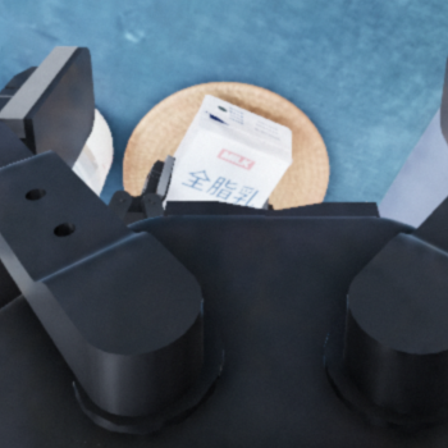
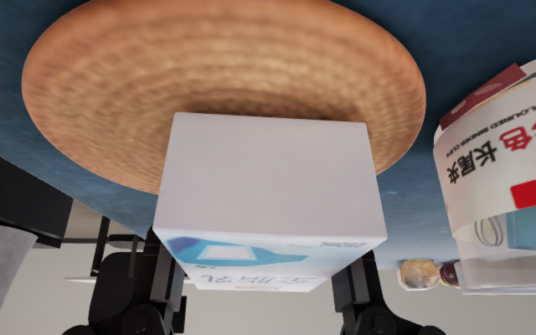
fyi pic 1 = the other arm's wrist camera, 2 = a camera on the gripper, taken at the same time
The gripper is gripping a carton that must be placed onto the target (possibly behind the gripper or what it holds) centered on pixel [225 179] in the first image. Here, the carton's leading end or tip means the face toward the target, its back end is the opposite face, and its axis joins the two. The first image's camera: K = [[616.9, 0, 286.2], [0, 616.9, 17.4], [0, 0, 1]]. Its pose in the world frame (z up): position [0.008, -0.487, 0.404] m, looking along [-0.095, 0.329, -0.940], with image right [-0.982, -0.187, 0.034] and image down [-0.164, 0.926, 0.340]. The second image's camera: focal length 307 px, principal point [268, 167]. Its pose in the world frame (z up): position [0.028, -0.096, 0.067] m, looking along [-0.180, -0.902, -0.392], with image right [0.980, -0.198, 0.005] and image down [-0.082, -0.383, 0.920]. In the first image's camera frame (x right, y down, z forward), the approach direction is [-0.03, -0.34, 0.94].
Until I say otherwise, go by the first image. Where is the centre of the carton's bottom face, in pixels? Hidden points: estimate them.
[217, 165]
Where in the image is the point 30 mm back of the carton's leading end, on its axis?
[212, 193]
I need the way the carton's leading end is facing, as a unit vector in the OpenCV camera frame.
[0.01, -0.44, 0.90]
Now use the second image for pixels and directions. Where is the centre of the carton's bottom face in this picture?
[261, 187]
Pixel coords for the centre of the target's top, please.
[234, 156]
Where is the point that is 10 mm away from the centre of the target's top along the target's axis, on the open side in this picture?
[234, 177]
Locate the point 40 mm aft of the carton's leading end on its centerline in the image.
[260, 274]
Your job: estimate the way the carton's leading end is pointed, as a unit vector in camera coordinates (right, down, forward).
[0.00, -0.87, 0.50]
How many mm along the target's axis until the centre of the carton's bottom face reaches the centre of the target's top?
9 mm
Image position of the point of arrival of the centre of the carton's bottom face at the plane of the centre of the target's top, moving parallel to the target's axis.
[261, 169]
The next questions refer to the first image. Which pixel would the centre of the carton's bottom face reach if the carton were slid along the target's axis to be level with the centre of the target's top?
[218, 158]
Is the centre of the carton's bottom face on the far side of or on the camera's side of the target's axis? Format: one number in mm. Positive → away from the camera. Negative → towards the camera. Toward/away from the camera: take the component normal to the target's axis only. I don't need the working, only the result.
-18
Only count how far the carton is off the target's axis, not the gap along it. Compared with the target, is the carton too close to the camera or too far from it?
Too close
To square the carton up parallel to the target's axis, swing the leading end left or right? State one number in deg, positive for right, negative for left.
-1.4
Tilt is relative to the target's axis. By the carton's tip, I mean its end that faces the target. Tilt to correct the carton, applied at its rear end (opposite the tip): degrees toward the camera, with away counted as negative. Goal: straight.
6.5°
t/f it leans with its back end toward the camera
false
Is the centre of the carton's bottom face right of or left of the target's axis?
left
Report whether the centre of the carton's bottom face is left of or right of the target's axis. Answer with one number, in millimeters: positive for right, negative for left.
-7
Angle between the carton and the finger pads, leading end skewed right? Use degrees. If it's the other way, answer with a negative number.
-0.1
